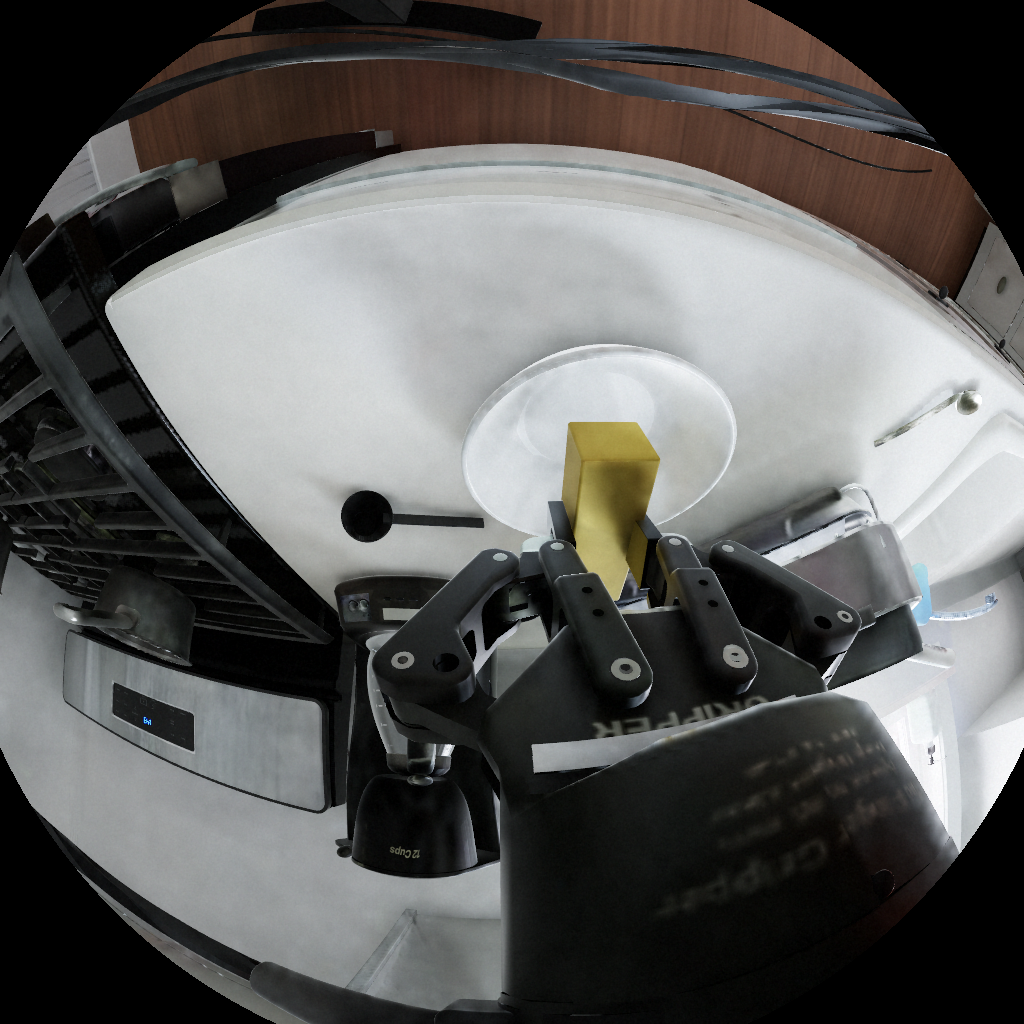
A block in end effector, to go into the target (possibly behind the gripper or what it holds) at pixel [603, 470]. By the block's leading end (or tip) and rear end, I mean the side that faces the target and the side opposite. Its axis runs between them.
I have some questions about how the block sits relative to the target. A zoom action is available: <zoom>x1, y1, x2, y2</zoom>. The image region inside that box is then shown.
<zoom>240, 60, 820, 640</zoom>
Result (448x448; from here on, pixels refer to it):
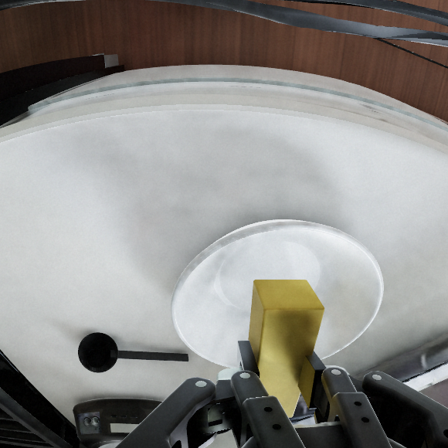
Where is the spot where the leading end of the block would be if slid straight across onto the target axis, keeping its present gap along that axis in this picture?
(285,339)
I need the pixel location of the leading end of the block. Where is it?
(271,341)
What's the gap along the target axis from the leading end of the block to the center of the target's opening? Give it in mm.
16.7 mm
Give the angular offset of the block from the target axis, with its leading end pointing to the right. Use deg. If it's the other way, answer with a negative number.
-4
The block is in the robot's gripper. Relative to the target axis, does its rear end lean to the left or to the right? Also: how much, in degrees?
right, 4°
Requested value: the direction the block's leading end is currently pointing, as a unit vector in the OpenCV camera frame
[-0.02, -0.67, 0.74]
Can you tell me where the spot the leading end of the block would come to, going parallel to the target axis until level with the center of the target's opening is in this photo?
(267,319)
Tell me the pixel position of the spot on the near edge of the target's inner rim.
(264,232)
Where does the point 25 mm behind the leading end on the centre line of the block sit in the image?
(279,372)
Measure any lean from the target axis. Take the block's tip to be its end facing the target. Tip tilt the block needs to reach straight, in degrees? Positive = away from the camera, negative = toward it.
-13°
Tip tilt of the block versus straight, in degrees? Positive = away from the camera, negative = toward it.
+13°
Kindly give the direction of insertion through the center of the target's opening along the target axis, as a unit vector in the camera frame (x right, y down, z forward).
[-0.02, -0.83, 0.56]
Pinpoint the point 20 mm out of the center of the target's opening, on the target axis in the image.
(285,343)
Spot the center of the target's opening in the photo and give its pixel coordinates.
(280,317)
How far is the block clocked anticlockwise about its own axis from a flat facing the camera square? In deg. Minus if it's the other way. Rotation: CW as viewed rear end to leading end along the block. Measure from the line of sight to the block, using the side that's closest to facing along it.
-18
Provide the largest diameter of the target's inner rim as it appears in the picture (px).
203 px
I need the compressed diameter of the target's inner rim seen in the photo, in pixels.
137 px
